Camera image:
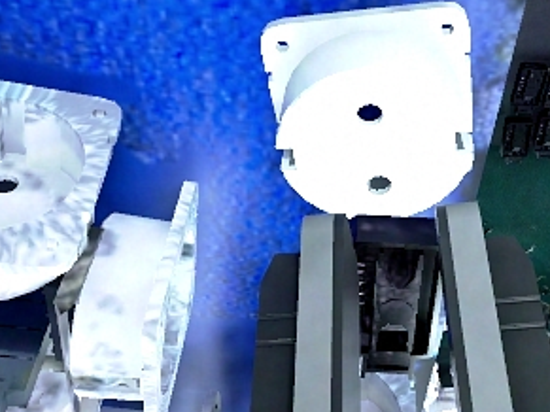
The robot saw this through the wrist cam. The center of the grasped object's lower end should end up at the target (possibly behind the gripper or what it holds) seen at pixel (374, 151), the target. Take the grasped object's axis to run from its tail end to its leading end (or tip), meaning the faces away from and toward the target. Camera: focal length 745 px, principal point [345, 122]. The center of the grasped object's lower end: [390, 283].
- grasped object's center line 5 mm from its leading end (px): [390, 303]
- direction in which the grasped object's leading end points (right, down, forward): [0.04, -0.54, 0.84]
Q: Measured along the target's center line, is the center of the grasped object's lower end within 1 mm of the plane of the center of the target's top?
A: no
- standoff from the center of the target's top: 26 mm
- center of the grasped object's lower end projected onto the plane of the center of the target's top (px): [385, 192]
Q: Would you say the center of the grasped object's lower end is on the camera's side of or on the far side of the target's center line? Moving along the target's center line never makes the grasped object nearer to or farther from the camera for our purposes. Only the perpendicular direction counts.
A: far side
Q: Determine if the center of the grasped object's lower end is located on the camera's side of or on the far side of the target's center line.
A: far side
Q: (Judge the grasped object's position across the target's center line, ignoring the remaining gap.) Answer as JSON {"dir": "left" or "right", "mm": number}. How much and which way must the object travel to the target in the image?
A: {"dir": "left", "mm": 2}
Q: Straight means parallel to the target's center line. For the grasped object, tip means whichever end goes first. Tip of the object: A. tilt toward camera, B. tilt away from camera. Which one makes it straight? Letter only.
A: A
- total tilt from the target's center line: 5°
